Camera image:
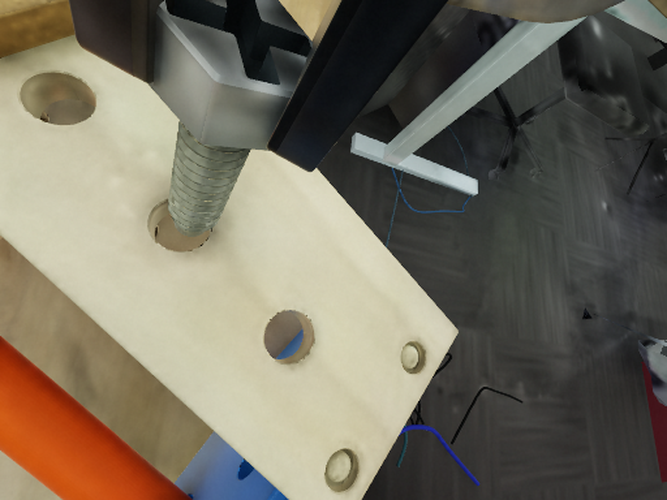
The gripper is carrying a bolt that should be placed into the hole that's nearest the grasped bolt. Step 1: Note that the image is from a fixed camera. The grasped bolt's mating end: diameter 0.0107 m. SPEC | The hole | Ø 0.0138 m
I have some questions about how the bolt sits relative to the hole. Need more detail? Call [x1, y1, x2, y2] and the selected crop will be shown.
[120, 110, 290, 280]
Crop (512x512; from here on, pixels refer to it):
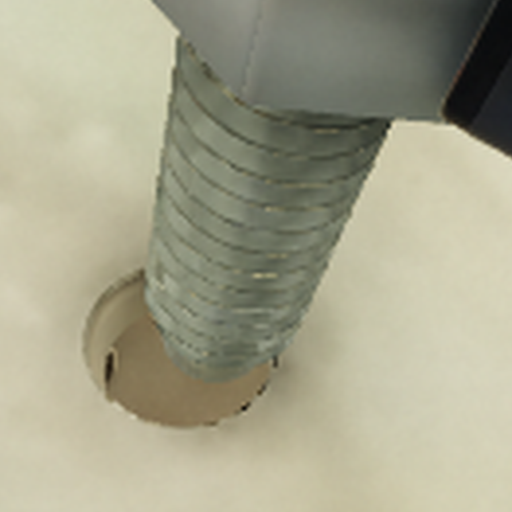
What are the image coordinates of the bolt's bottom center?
(213, 344)
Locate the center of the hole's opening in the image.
(184, 345)
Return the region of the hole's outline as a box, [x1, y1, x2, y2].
[87, 266, 273, 426]
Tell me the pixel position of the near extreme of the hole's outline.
(195, 425)
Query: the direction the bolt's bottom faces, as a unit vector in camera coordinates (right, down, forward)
[-0.50, 0.36, 0.79]
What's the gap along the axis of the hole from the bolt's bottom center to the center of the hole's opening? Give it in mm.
3.1 mm
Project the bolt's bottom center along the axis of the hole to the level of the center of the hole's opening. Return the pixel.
(214, 355)
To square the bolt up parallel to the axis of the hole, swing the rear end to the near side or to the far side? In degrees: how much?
Near side, 8°
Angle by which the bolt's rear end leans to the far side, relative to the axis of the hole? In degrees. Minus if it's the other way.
8
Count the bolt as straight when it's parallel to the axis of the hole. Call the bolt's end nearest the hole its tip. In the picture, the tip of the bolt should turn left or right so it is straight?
right
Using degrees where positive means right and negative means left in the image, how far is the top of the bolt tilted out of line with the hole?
9°
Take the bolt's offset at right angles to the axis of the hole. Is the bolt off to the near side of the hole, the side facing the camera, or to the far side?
near
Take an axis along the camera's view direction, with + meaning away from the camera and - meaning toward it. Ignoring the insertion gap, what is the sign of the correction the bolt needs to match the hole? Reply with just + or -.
+
